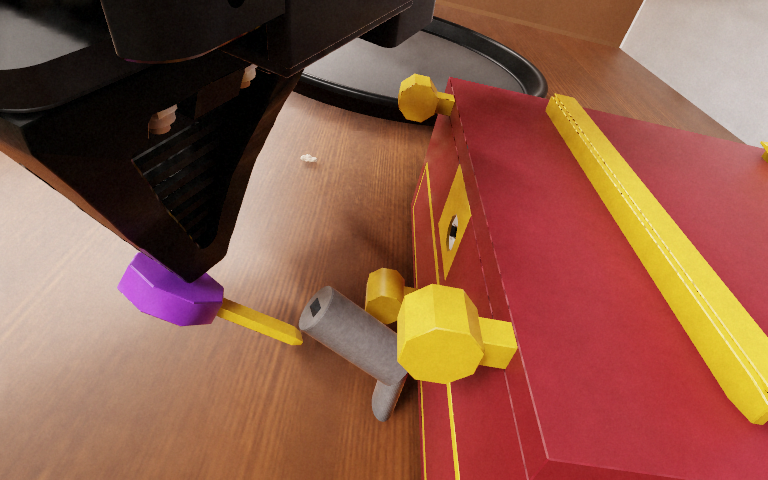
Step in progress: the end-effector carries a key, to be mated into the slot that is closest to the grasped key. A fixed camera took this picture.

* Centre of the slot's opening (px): (315, 307)
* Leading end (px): (301, 338)
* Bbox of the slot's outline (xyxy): [309, 297, 321, 318]
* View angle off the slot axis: 69°
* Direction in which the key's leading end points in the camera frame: [0.82, 0.43, 0.38]
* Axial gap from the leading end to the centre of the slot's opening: 0.5 mm
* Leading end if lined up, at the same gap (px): (314, 306)
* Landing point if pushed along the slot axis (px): (302, 339)
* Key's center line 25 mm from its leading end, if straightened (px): (234, 296)
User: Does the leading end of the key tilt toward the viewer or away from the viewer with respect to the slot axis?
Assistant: Toward
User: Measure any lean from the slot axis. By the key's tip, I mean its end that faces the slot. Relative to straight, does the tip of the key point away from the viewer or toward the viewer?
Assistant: toward
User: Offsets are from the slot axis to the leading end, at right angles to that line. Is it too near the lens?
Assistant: Yes
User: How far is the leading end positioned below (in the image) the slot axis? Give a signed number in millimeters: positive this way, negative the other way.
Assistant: +10.7
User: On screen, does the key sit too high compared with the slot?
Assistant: No
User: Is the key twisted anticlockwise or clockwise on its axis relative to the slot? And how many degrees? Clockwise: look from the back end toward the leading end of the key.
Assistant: 1° anticlockwise
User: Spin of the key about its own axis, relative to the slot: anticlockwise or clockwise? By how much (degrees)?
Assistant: 1° anticlockwise
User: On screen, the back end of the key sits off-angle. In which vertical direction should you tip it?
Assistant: Up
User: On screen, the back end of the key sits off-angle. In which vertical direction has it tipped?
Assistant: Down
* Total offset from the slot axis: 12.6 mm
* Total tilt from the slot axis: 11°
